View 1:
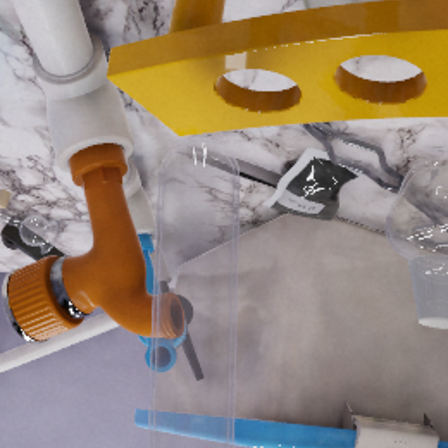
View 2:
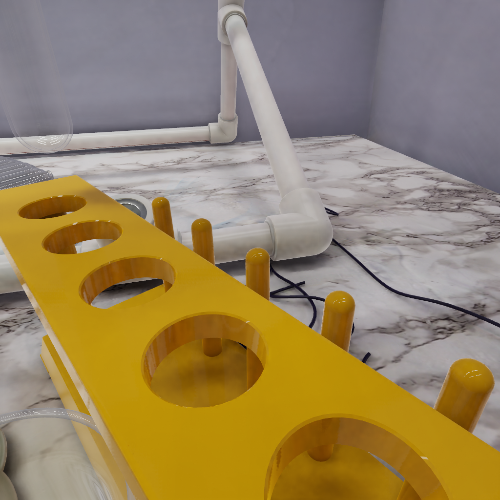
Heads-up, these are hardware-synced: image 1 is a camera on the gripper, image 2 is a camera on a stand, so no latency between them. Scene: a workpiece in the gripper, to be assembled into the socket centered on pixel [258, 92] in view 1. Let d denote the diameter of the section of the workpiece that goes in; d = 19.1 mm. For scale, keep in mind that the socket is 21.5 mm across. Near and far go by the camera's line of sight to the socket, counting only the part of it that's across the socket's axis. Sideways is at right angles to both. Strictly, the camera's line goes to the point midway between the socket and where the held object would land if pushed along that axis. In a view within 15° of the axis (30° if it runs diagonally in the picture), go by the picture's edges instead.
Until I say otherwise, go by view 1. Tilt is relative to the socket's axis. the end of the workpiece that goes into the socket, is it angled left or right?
left

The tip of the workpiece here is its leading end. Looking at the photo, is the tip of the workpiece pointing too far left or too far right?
It's pointing too far left.

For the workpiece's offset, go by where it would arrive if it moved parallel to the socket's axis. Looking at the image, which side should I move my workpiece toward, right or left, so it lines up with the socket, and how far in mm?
Right, 13 mm

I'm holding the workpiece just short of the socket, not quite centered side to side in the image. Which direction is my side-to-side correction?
Rightward.

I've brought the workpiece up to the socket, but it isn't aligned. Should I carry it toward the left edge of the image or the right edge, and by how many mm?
The right edge, 13 mm
